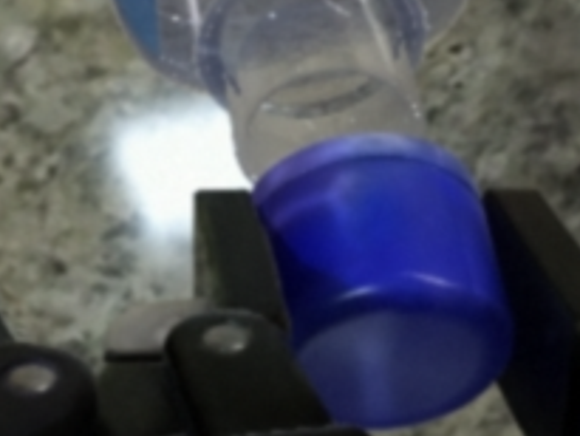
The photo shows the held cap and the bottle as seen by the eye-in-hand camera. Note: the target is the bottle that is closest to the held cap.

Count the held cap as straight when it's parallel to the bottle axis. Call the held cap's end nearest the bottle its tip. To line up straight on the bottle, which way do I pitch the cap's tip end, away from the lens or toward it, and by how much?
Away from the lens, 4°

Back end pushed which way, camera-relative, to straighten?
Toward the camera.

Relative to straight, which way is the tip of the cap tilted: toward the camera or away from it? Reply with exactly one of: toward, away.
toward

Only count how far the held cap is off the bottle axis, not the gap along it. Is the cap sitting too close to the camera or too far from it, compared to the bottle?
Too far

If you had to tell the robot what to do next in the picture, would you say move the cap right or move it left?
I'd say move it left.

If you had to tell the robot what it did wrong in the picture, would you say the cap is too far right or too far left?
I'd say it's too far right.
